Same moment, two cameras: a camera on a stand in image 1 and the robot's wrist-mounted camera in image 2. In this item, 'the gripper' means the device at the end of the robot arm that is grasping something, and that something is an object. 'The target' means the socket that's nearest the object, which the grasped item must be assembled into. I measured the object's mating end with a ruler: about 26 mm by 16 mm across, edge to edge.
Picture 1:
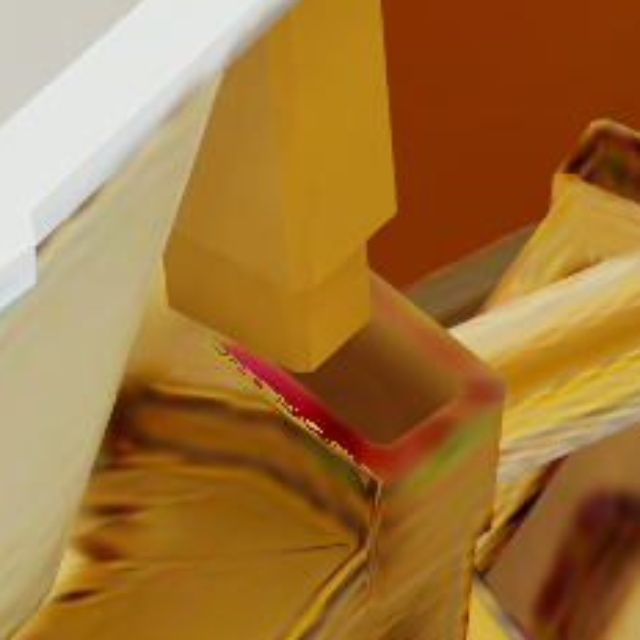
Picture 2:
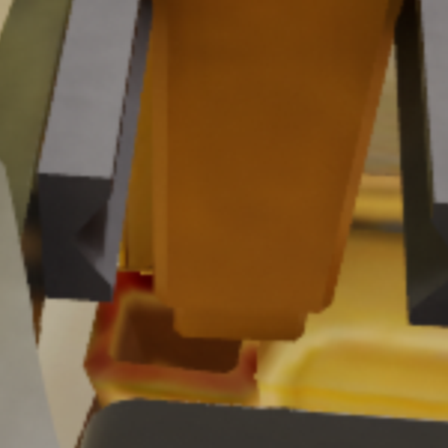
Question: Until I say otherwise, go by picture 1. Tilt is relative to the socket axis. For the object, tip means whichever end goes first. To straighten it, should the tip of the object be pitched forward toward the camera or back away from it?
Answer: The tip should be pitched back away from the camera.
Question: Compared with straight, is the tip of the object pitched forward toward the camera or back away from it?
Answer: The tip is pitched forward toward the camera.
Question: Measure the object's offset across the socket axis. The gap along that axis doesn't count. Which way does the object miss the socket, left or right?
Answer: left
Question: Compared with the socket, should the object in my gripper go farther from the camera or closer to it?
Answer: It should go closer to the camera.
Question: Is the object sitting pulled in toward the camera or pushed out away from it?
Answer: Pushed out away from the camera, 5.0 mm.
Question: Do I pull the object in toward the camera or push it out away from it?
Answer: Pull it in toward the camera, 5.0 mm.
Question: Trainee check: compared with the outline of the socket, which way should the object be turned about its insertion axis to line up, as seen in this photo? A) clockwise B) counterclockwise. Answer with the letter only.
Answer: A
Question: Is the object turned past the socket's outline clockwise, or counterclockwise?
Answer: counterclockwise
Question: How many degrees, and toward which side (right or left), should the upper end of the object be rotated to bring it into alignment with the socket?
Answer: 6.1° to the right
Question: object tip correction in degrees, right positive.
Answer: -6.1
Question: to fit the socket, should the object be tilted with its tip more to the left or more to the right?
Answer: left
